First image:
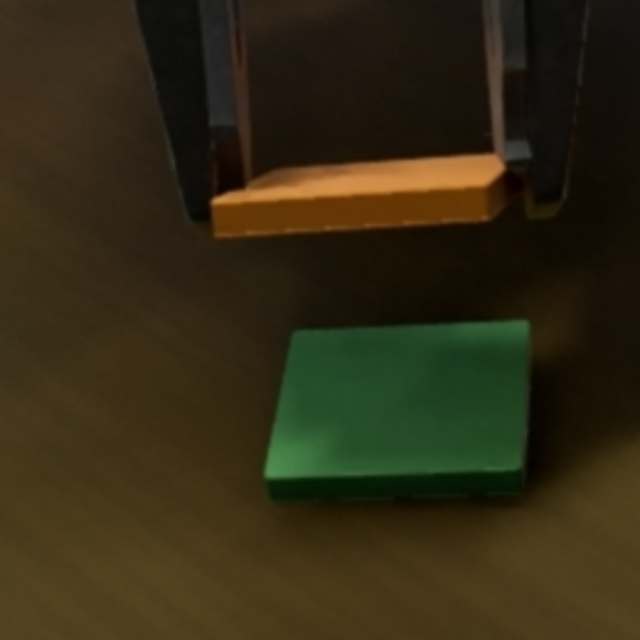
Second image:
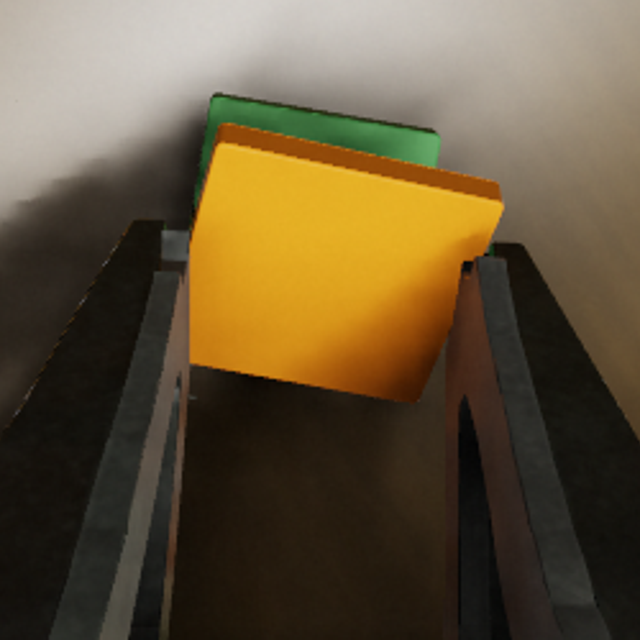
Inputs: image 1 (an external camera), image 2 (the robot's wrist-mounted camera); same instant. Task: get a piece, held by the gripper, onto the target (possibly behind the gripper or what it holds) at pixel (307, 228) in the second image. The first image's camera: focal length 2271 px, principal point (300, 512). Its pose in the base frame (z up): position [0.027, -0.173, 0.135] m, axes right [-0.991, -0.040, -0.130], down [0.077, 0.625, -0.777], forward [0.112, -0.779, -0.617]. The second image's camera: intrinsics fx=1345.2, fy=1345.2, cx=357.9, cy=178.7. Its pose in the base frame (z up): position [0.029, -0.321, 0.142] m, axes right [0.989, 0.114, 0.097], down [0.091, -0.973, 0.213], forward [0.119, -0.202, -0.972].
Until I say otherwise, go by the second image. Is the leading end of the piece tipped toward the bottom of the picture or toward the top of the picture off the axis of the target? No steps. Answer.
up
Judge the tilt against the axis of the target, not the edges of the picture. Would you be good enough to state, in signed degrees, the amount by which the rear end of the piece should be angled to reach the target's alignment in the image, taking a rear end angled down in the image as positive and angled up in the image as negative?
-24°
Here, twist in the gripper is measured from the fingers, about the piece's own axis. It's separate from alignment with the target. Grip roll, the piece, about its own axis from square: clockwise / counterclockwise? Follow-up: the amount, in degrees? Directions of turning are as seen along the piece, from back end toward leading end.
clockwise, 12°
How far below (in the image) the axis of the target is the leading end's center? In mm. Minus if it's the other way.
-3.0
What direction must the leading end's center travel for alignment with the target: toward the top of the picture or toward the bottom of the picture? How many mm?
down, 3.0 mm
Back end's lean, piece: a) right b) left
b
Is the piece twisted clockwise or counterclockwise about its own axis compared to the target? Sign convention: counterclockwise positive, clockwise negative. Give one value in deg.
-4
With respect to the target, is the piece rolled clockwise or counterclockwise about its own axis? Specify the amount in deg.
clockwise, 4°
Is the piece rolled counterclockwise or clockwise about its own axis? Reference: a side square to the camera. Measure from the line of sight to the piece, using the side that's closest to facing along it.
clockwise
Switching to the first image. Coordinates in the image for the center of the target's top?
(400, 395)
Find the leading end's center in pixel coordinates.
(376, 211)
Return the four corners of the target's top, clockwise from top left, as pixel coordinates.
(291, 329), (531, 318), (522, 468), (261, 477)
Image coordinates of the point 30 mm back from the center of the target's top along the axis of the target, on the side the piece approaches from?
(367, 128)
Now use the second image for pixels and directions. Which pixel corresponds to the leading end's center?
(324, 260)
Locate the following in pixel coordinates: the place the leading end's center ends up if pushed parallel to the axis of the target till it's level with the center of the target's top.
(309, 201)
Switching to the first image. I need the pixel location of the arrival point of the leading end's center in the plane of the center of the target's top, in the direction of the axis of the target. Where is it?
(402, 413)
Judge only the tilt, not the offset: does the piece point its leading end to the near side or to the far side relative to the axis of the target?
near side
